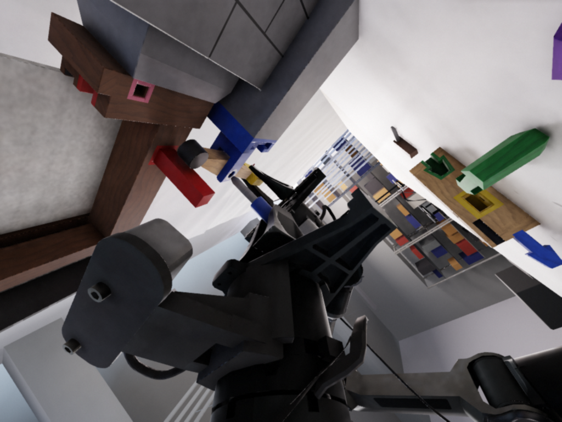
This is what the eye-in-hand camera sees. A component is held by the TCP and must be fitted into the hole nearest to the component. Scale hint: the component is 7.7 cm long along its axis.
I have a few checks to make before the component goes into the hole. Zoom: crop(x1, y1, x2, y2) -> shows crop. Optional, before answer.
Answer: crop(180, 130, 280, 230)
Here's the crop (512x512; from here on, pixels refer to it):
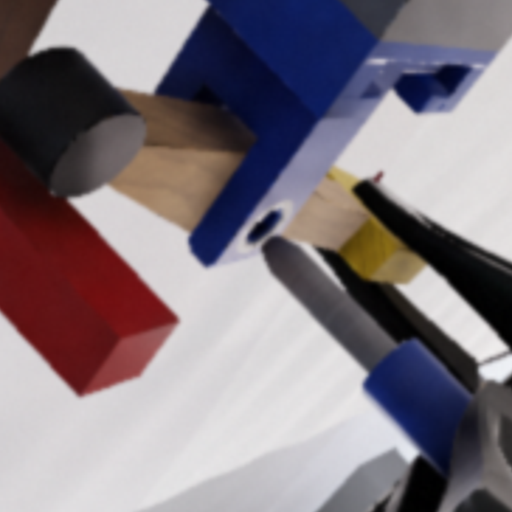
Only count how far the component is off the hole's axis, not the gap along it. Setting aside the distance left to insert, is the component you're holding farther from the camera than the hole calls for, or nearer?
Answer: Nearer
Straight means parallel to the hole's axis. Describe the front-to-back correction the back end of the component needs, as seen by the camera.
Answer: Leaning away from the camera
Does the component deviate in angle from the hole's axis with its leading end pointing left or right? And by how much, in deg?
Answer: 0°
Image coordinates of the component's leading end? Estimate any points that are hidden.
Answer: (268, 242)
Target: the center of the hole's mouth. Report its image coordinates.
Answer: (264, 226)
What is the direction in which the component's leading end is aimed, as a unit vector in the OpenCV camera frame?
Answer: [-0.70, -0.71, 0.09]
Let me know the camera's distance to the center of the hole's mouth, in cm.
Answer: 22.0 cm
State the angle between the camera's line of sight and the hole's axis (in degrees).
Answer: 71°
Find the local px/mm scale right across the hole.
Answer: 4.9
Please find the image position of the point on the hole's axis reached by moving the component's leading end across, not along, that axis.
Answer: (282, 244)
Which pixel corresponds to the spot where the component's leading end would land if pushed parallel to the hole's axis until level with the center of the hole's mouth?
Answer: (250, 223)
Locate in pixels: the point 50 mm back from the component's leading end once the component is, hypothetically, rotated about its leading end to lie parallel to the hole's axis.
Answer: (445, 423)
